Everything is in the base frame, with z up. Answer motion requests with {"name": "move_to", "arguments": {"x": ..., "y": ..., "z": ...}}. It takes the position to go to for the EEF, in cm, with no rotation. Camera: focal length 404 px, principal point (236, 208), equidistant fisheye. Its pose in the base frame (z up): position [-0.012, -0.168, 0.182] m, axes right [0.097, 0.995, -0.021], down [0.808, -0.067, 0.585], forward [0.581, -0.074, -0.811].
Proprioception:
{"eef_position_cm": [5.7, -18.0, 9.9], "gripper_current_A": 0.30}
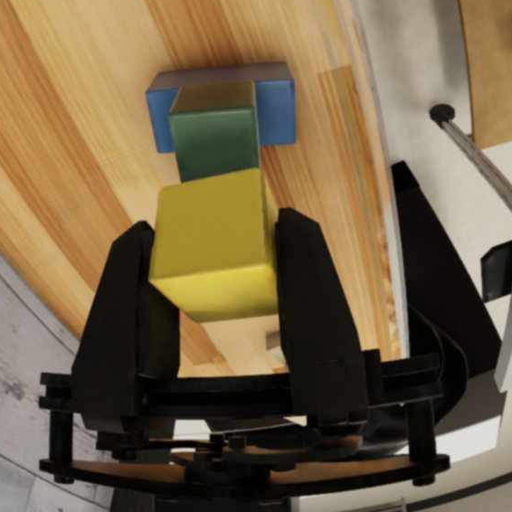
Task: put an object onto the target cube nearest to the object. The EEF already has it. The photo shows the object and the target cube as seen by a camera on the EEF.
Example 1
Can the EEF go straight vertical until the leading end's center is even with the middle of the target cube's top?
{"name": "move_to", "arguments": {"x": 5.7, "y": -18.0, "z": 7.2}}

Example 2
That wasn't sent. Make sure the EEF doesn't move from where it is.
{"name": "move_to", "arguments": {"x": 5.7, "y": -18.0, "z": 9.9}}
